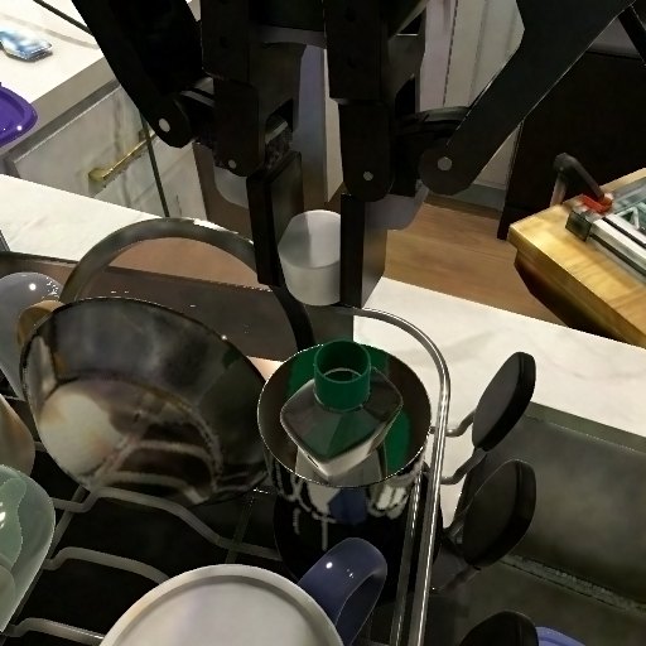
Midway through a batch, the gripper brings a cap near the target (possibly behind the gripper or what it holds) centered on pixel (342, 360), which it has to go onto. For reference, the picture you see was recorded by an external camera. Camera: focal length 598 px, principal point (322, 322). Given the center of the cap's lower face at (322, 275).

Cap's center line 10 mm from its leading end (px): (318, 255)
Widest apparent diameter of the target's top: 57 px
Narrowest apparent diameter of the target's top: 44 px
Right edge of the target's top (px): (371, 359)
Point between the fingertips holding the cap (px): (319, 279)
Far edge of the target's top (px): (341, 338)
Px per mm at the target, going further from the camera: 2.2
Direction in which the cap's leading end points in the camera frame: [0.11, 0.54, 0.83]
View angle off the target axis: 40°
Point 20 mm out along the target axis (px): (342, 321)
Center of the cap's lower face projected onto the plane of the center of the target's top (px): (324, 349)
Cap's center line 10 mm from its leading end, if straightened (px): (321, 251)
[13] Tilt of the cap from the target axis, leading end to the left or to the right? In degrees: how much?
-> Right, 5°
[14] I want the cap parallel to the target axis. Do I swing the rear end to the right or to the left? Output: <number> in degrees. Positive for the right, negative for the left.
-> 5
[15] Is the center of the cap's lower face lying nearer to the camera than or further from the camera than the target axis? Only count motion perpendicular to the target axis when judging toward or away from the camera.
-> Further
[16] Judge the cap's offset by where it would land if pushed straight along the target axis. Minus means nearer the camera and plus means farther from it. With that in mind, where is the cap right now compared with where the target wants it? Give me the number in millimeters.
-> +5.3 mm
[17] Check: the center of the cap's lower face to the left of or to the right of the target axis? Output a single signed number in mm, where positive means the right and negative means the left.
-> -6.2
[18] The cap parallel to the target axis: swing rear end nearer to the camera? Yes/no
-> No
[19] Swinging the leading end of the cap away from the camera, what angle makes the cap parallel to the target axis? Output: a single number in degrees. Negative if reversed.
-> -10
